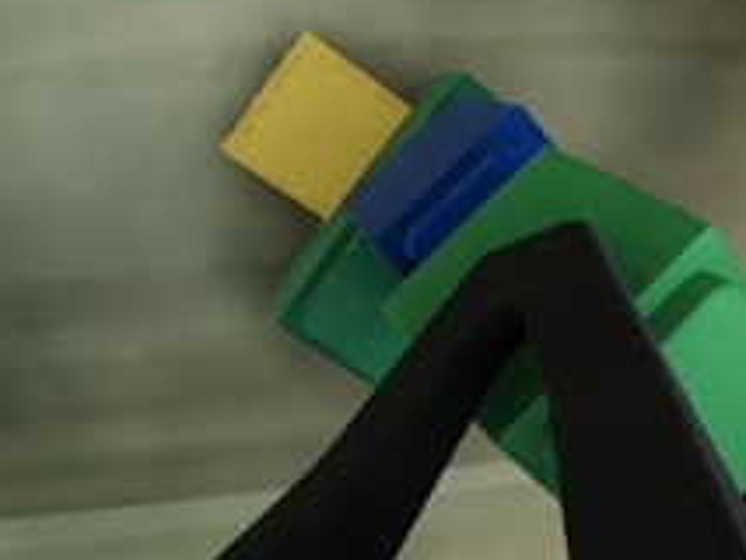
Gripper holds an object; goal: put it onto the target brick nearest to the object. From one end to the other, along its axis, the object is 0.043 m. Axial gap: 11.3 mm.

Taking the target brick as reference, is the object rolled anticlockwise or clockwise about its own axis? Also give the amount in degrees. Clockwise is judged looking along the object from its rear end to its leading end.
0 degrees

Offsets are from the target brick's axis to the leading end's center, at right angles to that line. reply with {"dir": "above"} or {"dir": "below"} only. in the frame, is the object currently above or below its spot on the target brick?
{"dir": "below"}

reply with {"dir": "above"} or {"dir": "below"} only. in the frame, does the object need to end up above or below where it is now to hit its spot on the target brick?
{"dir": "above"}

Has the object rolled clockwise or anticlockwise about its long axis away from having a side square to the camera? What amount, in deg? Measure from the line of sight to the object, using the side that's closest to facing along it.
clockwise, 7 degrees

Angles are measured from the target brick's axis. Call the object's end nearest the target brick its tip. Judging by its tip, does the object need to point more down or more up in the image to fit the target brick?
down

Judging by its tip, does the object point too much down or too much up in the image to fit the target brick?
up

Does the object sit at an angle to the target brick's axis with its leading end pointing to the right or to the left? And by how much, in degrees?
left, 7 degrees

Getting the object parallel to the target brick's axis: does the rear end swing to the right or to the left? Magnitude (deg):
left, 7 degrees
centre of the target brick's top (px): [519, 248]
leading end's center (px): [526, 293]
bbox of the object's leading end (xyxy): [377, 141, 654, 429]
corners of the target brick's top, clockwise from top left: [400, 248], [529, 128], [628, 249], [511, 363]
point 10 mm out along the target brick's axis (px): [541, 262]
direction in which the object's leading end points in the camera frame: [-0.50, -0.40, 0.77]
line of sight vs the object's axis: 34 degrees
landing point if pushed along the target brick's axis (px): [502, 275]
